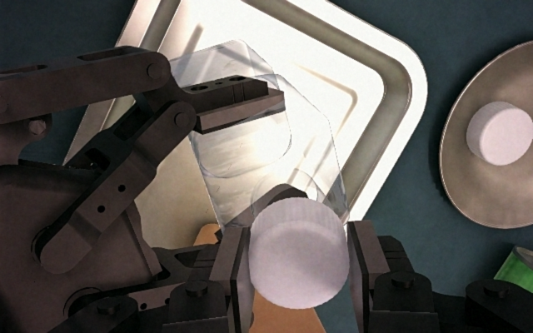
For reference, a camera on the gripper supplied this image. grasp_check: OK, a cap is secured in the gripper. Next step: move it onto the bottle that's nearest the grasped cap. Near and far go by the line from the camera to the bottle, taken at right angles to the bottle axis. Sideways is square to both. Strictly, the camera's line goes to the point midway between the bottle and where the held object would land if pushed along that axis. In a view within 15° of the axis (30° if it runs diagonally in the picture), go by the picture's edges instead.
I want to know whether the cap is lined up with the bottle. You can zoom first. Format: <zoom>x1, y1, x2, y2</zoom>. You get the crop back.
<zoom>160, 110, 380, 330</zoom>
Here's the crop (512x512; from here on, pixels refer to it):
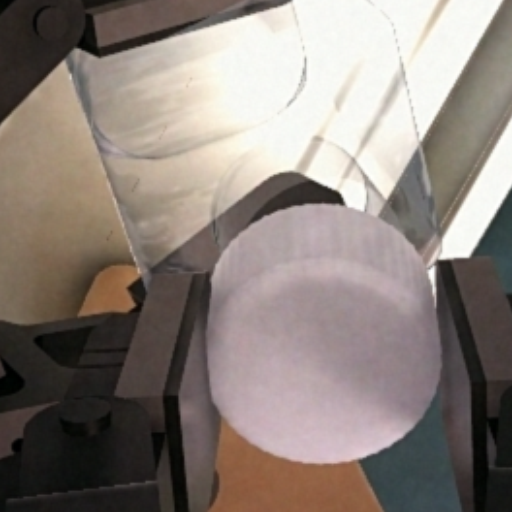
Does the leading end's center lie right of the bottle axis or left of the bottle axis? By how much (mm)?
3 mm left
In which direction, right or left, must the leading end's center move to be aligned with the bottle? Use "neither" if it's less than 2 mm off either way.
right
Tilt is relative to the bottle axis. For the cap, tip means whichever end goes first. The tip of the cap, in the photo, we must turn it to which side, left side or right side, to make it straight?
left
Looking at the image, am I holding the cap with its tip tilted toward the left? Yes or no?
No
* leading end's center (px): (320, 303)
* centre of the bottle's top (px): (289, 209)
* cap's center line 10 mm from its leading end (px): (321, 344)
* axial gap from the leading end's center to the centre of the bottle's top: 27 mm
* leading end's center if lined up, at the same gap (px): (343, 297)
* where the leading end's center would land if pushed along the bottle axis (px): (268, 214)
